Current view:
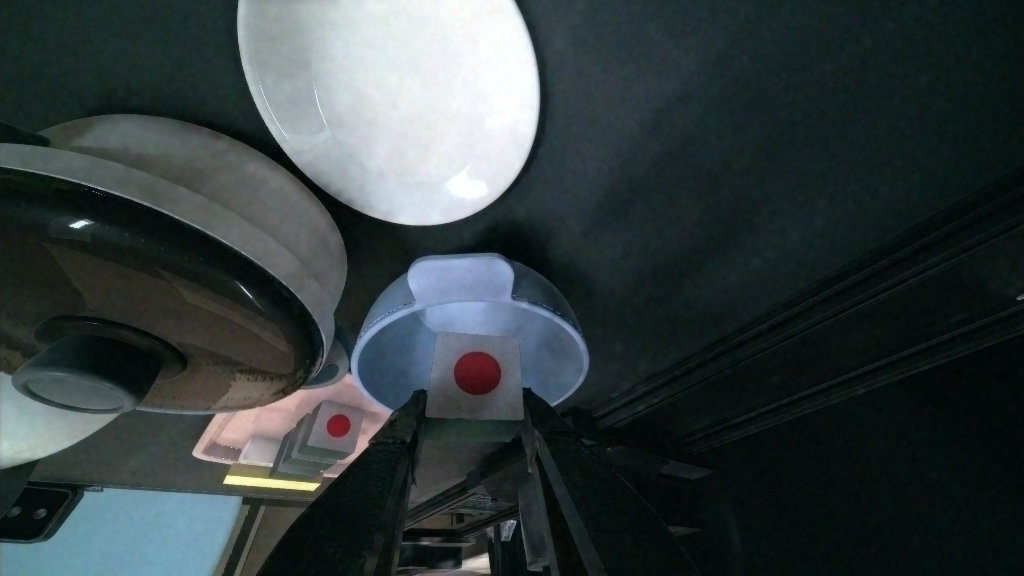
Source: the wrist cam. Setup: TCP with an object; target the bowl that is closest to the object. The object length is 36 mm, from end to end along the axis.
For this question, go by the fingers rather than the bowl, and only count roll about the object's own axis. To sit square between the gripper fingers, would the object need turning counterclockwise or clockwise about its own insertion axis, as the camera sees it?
Counterclockwise
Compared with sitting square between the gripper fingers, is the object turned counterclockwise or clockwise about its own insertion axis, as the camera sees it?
Clockwise
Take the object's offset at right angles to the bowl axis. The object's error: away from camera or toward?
Toward the camera.
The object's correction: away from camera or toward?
Away from the camera.
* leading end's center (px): (475, 348)
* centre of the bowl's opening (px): (475, 378)
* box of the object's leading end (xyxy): [434, 331, 519, 363]
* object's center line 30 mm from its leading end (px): (474, 414)
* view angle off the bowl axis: 60°
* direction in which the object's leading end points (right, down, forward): [-0.06, -0.72, 0.70]
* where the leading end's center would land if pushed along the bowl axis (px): (475, 345)
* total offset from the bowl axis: 28 mm
